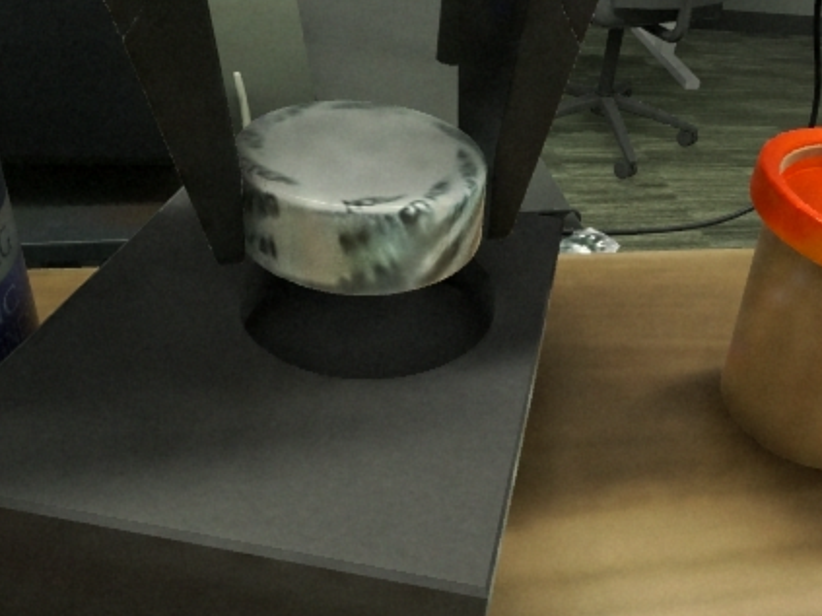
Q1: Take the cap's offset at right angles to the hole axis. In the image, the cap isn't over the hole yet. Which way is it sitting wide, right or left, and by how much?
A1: Left, 2 mm
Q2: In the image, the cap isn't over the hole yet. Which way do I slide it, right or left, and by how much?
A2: Right, 2 mm
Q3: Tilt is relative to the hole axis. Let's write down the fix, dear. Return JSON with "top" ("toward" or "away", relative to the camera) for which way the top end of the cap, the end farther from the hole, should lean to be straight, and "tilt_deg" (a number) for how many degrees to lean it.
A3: {"top": "toward", "tilt_deg": 2}
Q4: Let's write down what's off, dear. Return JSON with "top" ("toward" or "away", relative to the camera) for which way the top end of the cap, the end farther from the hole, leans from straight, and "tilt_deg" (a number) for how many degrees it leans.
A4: {"top": "away", "tilt_deg": 2}
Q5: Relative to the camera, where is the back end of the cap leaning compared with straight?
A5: Away from the camera
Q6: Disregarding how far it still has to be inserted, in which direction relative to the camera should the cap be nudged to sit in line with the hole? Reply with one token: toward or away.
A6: toward
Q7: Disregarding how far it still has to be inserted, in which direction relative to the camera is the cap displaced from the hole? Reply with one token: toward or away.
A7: away
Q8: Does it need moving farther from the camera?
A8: No.
